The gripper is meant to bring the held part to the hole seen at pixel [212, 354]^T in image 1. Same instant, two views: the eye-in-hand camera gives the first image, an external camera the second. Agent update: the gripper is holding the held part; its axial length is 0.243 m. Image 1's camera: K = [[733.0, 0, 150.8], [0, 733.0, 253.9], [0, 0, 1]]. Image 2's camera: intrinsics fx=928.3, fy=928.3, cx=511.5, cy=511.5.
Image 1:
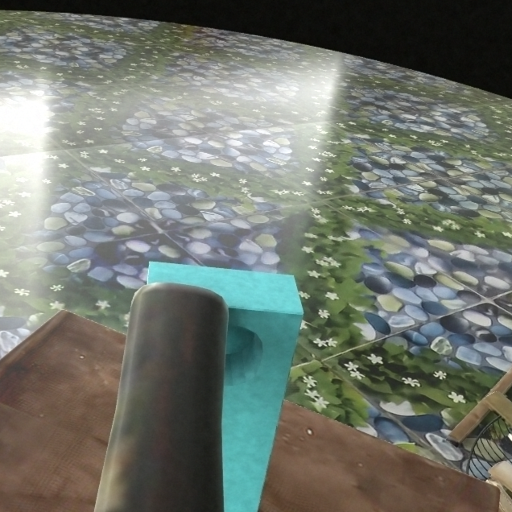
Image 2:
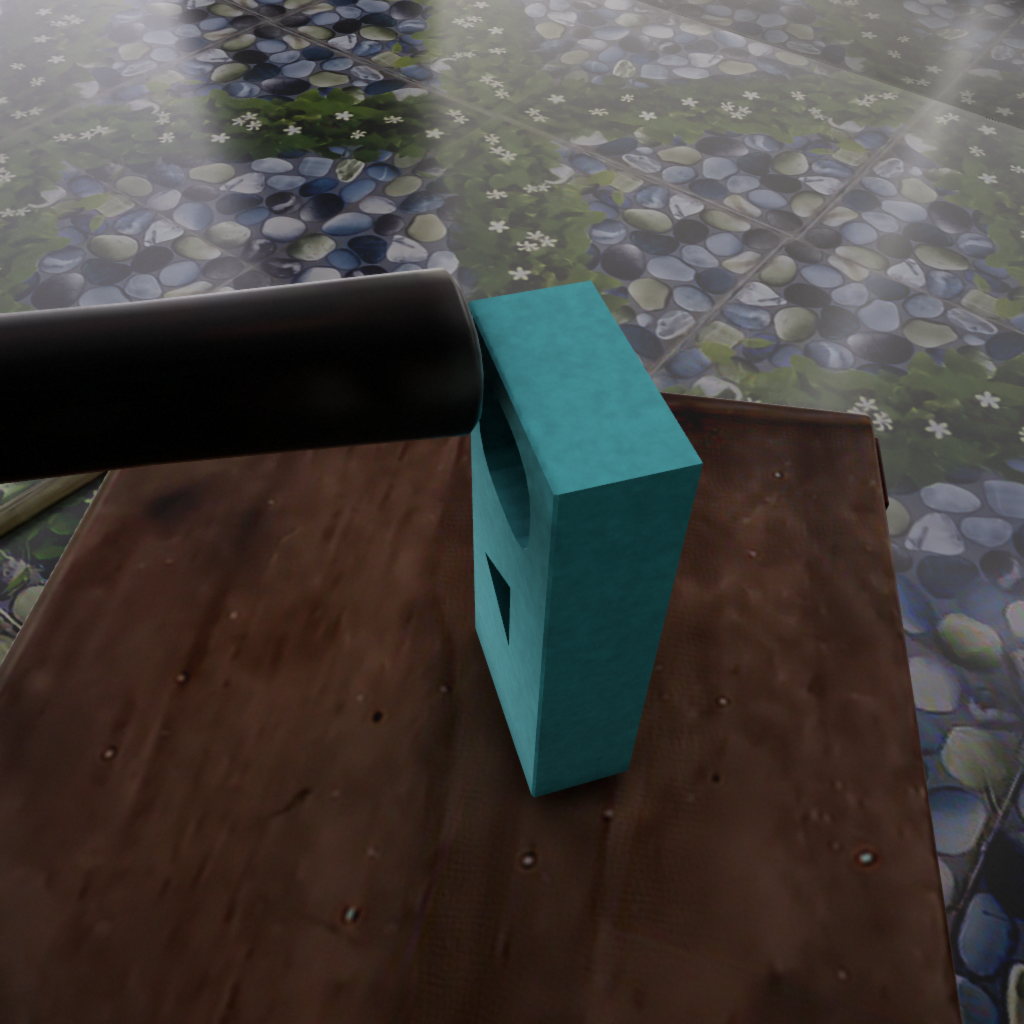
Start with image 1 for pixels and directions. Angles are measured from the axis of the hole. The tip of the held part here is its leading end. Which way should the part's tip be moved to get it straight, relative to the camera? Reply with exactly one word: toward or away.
toward

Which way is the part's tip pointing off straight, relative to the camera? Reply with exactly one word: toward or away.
away

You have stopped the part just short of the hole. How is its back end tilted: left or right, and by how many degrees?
Left, 3°

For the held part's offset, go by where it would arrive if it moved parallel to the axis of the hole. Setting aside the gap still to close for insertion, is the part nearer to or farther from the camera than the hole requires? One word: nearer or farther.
nearer

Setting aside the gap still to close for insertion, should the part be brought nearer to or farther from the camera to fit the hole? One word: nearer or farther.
farther

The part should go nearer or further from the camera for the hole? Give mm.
Further, 17.5 mm.

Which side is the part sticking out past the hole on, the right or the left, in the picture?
left

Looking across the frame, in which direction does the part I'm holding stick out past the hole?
To the left.
